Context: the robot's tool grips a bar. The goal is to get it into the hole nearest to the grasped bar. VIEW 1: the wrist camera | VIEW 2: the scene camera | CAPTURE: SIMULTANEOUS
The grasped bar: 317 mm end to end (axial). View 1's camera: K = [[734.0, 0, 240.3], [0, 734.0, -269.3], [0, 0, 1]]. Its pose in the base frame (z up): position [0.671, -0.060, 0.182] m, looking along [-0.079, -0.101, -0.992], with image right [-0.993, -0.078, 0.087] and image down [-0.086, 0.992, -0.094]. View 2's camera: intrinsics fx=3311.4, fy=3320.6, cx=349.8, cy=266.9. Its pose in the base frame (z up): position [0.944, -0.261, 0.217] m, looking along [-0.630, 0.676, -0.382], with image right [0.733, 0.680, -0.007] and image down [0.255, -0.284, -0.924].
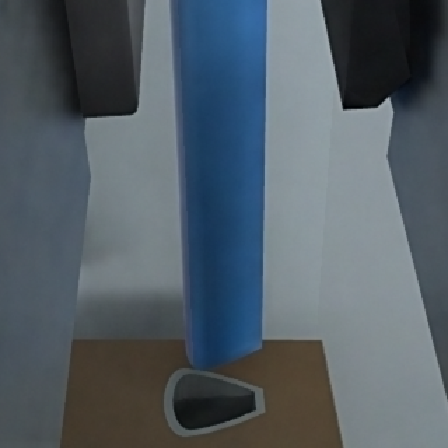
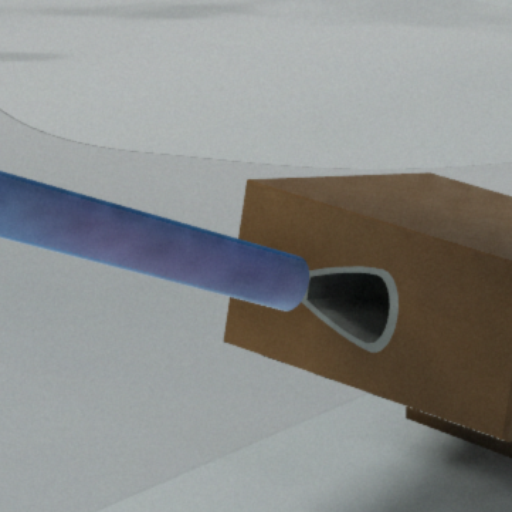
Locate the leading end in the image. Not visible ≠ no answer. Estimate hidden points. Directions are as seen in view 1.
[223, 342]
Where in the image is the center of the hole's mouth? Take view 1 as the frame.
[214, 400]
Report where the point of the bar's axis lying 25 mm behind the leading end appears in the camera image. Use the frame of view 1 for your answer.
[221, 246]
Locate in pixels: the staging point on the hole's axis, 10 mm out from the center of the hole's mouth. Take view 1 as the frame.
[219, 353]
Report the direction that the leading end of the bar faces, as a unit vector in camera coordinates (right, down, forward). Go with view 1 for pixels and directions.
[0.00, 0.93, 0.38]
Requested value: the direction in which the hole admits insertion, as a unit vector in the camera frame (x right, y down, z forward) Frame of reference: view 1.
[-0.10, 0.98, 0.15]
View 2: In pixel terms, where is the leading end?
[268, 276]
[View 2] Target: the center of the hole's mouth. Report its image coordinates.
[348, 301]
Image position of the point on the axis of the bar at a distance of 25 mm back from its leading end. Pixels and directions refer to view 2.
[163, 247]
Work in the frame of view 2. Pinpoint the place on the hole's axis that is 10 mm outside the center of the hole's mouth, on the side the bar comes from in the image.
[299, 305]
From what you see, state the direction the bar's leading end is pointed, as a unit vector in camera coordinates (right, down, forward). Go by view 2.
[0.52, 0.15, 0.84]
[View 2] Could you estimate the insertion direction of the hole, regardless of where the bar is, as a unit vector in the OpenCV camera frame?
[0.66, -0.05, 0.75]
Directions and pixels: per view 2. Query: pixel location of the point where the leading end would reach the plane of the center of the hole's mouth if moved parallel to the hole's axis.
[354, 270]
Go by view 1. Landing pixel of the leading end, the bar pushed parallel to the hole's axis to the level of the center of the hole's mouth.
[214, 427]
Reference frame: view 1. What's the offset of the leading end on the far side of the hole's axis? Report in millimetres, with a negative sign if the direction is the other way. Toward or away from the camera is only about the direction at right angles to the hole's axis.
-4.4
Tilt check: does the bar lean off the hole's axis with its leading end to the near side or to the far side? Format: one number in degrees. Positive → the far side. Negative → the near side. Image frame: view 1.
14.1
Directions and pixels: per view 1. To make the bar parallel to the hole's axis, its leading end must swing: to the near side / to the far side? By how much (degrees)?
14.1° to the near side
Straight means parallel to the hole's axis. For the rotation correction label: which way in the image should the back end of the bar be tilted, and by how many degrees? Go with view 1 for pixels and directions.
Right, 4.4°
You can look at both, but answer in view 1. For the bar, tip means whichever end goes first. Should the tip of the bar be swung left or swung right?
It should be swung left.
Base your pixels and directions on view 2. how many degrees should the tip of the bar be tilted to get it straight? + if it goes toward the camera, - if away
+10.4°
